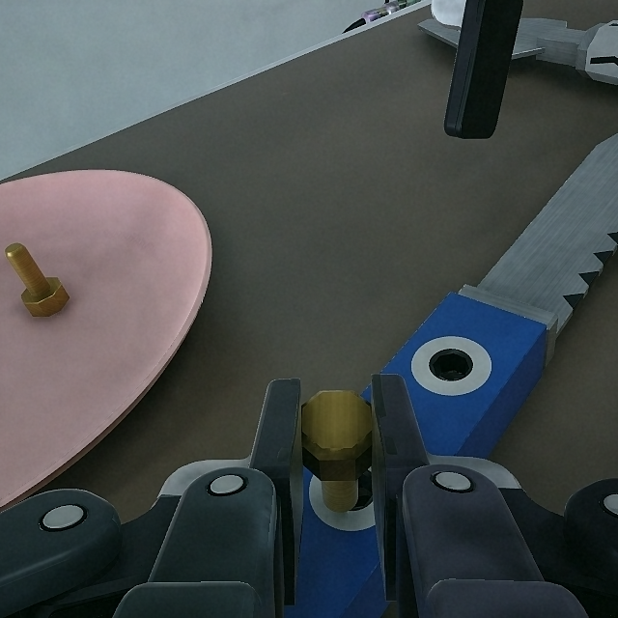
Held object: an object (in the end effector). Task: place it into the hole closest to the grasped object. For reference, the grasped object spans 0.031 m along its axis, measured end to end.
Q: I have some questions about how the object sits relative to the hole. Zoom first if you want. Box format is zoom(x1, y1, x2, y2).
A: zoom(230, 400, 430, 600)
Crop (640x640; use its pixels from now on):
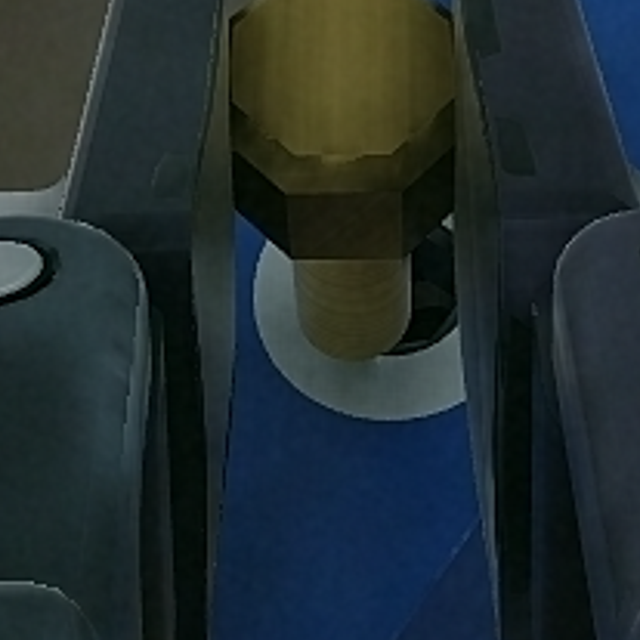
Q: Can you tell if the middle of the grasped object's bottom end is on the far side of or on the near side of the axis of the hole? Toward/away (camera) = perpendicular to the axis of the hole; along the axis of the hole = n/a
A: near side
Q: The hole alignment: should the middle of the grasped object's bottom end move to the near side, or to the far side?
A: far side
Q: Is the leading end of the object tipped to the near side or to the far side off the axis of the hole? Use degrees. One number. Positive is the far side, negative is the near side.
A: 2
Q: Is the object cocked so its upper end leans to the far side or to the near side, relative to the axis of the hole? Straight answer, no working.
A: near side
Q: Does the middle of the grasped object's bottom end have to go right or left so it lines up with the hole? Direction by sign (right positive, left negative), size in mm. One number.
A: 3.6
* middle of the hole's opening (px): (394,281)
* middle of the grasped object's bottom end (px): (354,321)
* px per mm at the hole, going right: 13.7
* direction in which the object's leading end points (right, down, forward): [0.06, 0.73, 0.69]
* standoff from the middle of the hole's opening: 2.6 mm
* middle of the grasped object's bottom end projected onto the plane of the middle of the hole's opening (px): (360,340)
